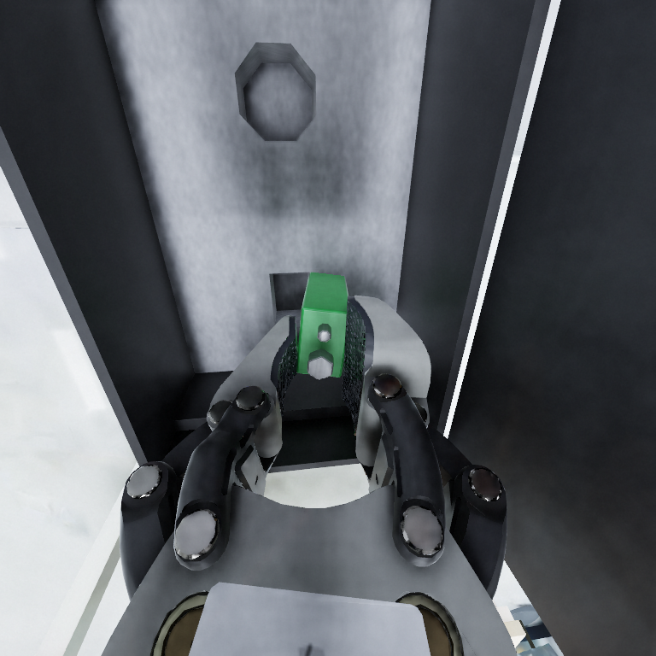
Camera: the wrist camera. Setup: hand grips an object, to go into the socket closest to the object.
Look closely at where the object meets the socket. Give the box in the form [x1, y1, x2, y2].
[260, 250, 420, 410]
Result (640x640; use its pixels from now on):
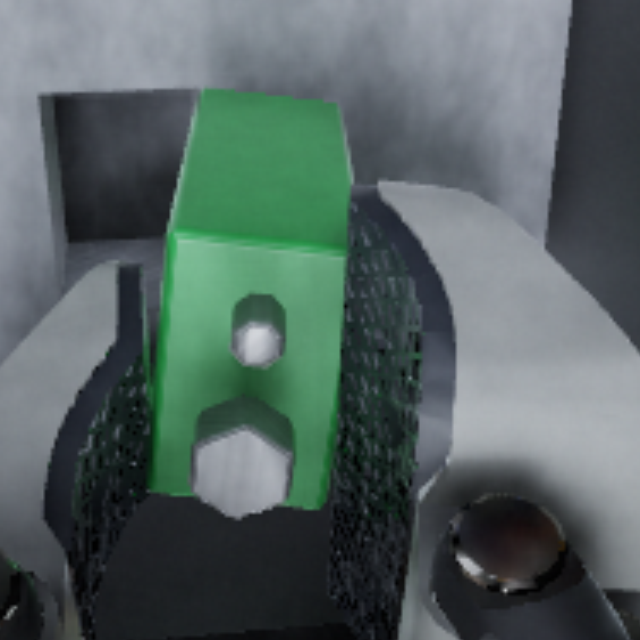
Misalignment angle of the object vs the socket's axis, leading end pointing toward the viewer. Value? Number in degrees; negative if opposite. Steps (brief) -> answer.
If it were straight, the object would be seen about 23° from end-on
It's seen about 21° from end-on
Its rear end leans 23 - 21 = 2° toward the viewer, so its leading end points away from the viewer
=> -2
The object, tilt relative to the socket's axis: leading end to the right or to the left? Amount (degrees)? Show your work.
Leading end at (258, 200)
50 mm back along its center line: (250, 381)
If it were straight, that would be at (310, 394)
The difference has a component of 58.2 px to the left
At about 10.15 px/mm, that's 58.2 / 10.15 = 5.7 mm
Its rear end leans asin(5.7 / 50) = 7° that way, so its leading end points to the right
=> Right, 7°
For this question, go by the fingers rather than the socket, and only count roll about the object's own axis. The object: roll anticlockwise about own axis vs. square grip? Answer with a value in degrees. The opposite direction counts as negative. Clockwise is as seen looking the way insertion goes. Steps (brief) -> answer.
Across its leading end, its midline runs from (188, 192) to (327, 208)
Square in the fingers, that would run from (188, 200) to (327, 200)
So it's rolled about 7° clockwise
=> -7
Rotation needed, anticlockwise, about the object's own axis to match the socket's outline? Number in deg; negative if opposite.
7
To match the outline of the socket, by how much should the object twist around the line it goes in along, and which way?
Anticlockwise, 7°.
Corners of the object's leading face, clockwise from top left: (198, 83), (343, 100), (312, 306), (179, 292)
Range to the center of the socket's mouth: 16.3 cm
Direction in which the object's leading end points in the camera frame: [0.00, -0.44, 0.90]
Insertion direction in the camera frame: [-0.11, -0.47, 0.88]
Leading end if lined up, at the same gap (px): (127, 213)
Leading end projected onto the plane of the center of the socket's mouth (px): (256, 192)
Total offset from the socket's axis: 17.8 mm
